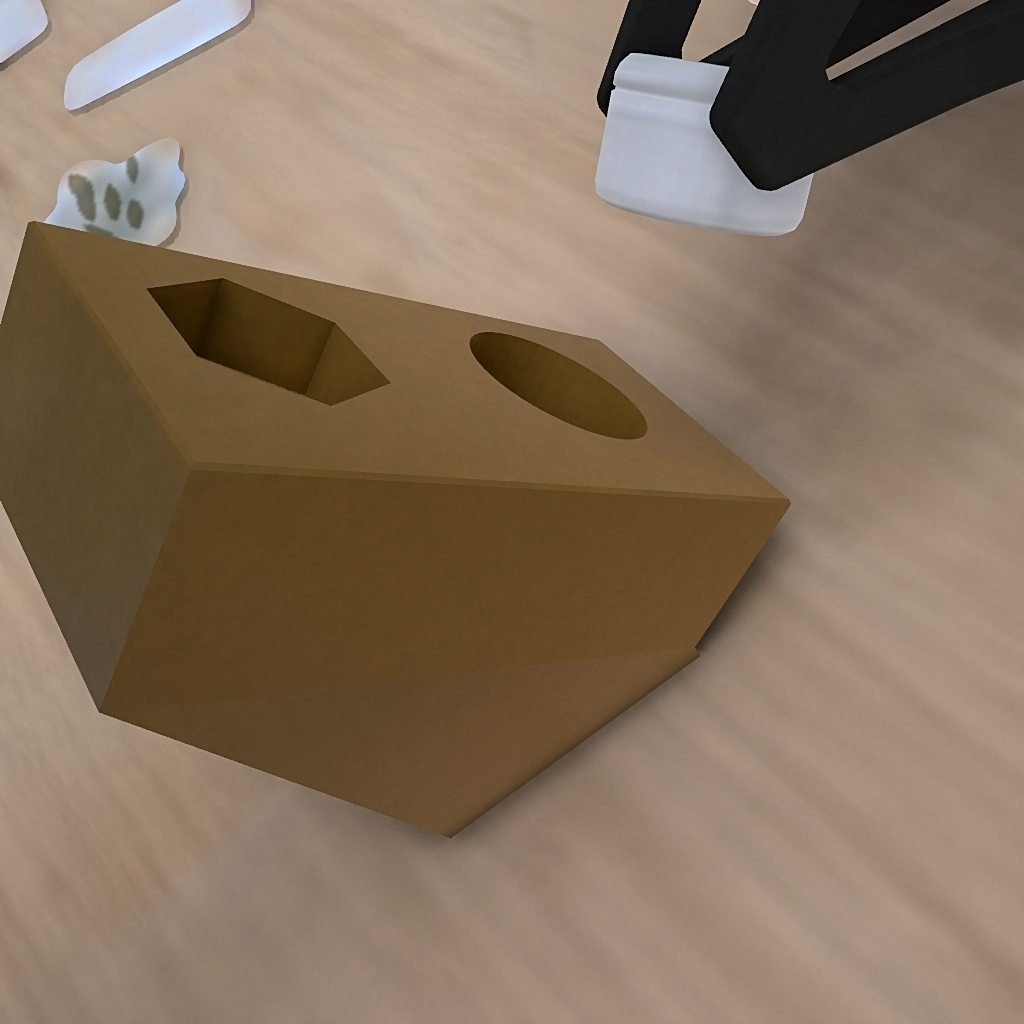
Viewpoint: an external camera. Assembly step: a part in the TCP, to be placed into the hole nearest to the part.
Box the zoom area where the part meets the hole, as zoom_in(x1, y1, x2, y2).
zoom_in(300, 0, 880, 580)
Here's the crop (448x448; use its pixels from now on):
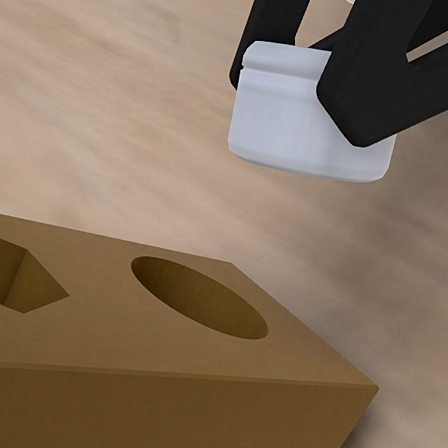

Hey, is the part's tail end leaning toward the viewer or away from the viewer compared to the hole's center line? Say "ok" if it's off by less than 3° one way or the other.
ok

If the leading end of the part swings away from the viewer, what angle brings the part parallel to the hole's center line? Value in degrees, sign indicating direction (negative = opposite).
0.6

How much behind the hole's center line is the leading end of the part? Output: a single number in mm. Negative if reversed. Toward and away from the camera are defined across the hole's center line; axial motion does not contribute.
-5.3

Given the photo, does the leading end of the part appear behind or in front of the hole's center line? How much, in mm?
5.3 mm in front

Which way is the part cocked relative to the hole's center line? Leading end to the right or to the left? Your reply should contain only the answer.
Right

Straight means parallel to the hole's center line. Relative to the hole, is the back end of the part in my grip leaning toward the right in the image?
No
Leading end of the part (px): (304, 167)
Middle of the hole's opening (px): (200, 296)
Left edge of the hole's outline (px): (133, 259)
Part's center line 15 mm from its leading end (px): (321, 89)
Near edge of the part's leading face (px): (300, 175)
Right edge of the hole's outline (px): (268, 332)
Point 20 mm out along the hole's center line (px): (242, 218)
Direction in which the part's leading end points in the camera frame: [-0.16, 0.91, 0.38]

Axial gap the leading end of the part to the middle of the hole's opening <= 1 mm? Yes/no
No
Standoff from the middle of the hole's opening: 36.0 mm
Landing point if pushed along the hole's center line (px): (222, 316)
